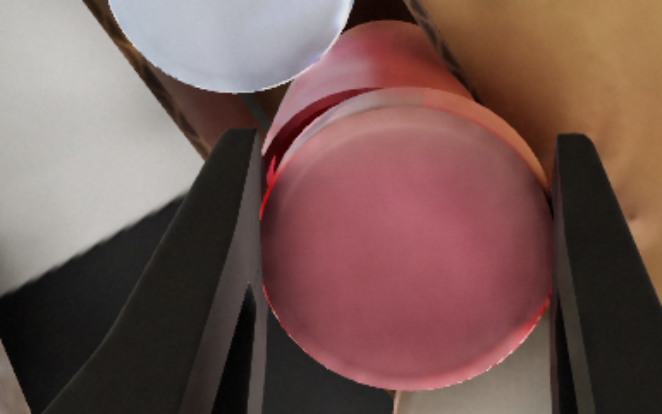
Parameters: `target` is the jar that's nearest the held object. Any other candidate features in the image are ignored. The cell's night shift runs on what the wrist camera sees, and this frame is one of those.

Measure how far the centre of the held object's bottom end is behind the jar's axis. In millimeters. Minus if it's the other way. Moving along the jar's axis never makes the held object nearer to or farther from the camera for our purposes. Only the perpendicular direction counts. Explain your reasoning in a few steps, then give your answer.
Leading end at (411, 227), jar at (373, 203)
Gap along the axis ≈ 1.5 mm
Pushed straight on, it lands at (411, 223)
Its miss has a component of 15.6 px away from the viewer
Scale that way ≈ 9.01 px/mm
Offset = 15.6 / 9.01 = 1.7 mm
So: 1.7
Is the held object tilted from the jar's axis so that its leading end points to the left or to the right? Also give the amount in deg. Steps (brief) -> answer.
Leading end at (411, 227)
10 mm back along its center line: (406, 256)
If it were straight, that would be at (409, 258)
The difference has a component of 2.3 px to the left
At about 10.11 px/mm, that's 2.3 / 10.11 = 0.2 mm
Its back end leans asin(0.2 / 10) = 1° that way, so its leading end points to the right
So: Right, 1°
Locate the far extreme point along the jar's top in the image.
(362, 314)
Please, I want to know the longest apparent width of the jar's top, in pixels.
237 px
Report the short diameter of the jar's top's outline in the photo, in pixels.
224 px
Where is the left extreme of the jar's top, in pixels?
(254, 190)
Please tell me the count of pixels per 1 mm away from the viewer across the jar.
9.1
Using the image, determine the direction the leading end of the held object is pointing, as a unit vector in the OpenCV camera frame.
[-0.03, -0.30, 0.95]
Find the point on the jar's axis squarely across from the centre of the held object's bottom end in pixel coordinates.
(373, 207)
